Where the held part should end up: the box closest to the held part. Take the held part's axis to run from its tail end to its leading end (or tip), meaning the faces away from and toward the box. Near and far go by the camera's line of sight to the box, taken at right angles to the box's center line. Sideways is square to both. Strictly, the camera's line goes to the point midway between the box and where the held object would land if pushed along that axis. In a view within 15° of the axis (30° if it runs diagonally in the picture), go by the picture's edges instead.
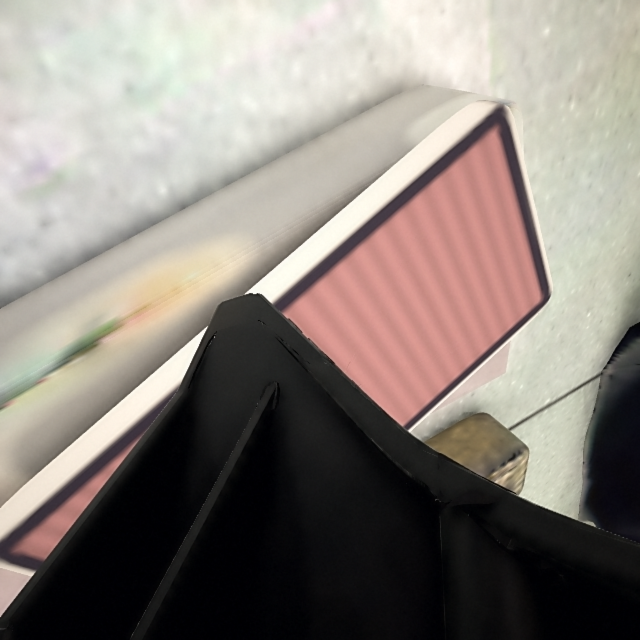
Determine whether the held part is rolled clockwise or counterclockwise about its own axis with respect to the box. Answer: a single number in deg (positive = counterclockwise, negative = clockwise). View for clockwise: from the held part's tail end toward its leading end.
12.5
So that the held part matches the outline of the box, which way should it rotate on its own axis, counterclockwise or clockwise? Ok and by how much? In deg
Clockwise, 12.5°
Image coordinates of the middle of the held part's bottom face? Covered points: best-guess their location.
(316, 384)
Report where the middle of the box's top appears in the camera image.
(301, 362)
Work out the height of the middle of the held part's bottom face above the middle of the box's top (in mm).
8.0 mm
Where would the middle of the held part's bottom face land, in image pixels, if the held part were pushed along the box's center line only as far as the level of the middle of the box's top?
(304, 369)
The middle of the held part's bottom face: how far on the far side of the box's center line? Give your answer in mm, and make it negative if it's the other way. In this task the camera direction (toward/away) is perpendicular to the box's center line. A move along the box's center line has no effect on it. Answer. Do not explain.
3.5
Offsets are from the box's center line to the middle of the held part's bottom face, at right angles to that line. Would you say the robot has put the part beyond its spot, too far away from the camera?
Yes
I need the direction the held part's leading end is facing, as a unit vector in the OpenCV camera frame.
[-0.47, -0.47, 0.75]
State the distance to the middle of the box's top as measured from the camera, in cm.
15.3 cm
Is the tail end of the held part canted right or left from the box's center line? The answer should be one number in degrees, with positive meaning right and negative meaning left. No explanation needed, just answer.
-0.4
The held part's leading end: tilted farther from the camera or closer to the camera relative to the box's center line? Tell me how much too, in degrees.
Farther, 1.0°
